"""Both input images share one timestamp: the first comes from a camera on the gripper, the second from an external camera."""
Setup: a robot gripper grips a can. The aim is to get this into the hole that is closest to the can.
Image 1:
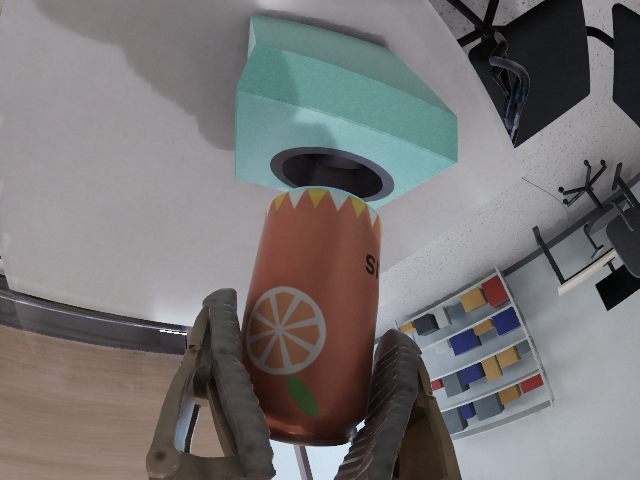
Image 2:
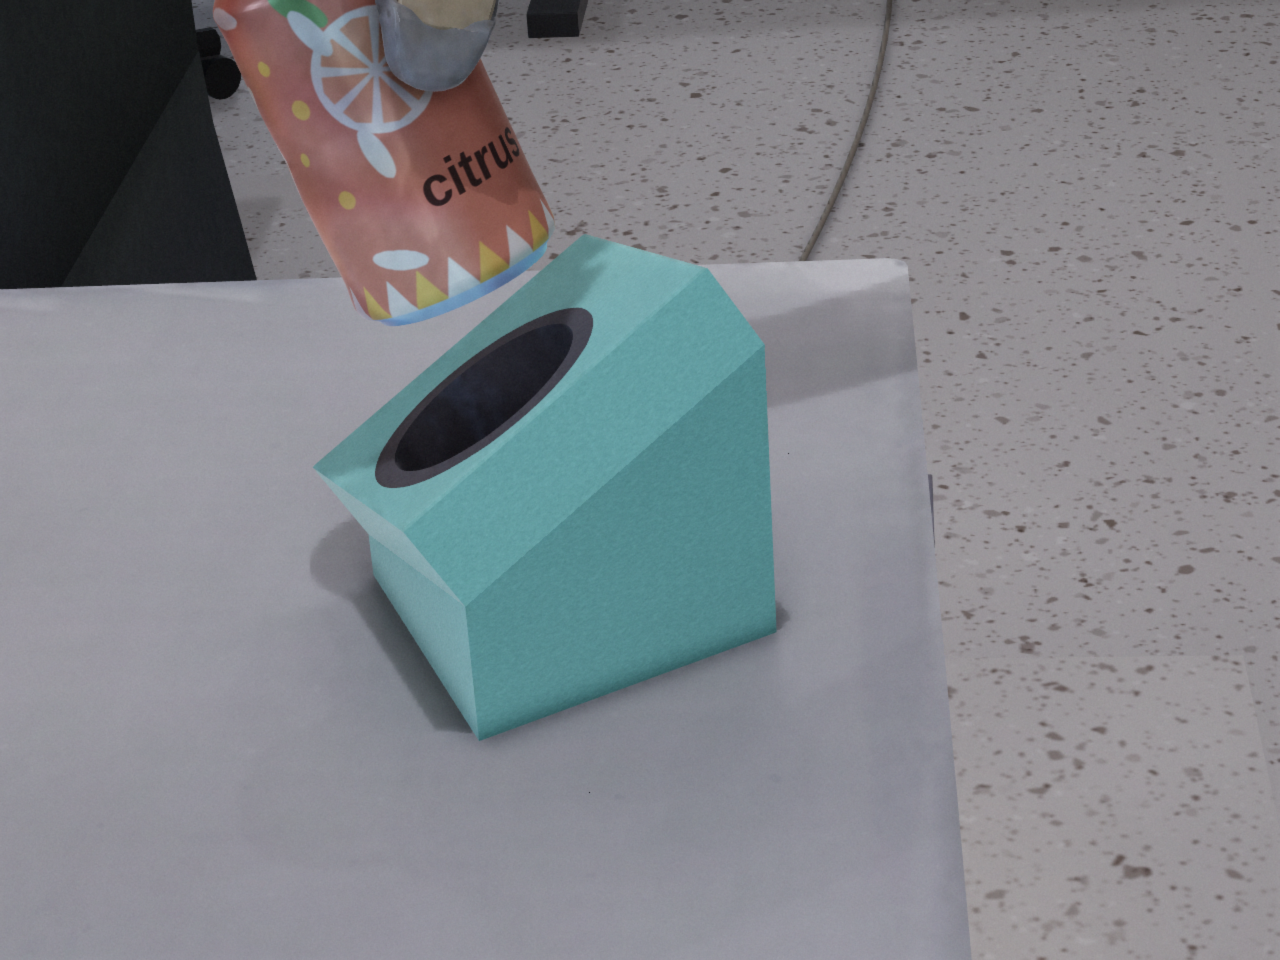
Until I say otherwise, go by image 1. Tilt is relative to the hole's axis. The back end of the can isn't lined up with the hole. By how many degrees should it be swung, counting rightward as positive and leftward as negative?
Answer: -3°

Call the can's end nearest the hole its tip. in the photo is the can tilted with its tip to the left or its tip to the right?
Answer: left

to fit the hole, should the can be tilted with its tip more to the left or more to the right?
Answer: right

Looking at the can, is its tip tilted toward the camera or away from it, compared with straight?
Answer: away

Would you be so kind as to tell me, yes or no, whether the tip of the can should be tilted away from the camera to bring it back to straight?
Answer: No

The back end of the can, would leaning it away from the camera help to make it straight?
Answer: Yes

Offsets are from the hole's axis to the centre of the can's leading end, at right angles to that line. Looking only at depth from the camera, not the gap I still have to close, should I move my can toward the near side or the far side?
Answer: Toward the far side.
